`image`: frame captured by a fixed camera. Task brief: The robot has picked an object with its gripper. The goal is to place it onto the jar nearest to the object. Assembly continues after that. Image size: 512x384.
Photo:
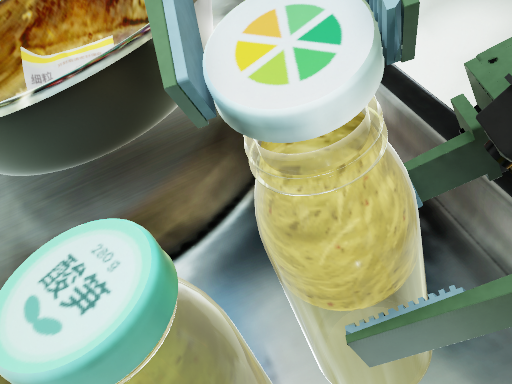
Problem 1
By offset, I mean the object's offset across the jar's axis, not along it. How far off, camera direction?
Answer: 0.9 mm too close to the camera.
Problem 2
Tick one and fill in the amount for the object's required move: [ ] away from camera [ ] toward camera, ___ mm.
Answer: Away from camera, 0.9 mm
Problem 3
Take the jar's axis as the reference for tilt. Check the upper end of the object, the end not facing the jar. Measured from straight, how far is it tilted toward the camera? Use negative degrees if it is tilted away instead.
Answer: 16°
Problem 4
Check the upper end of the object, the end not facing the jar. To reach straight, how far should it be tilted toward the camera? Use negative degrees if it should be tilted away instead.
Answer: -16°
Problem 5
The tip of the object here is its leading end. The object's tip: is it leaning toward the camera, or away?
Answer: away
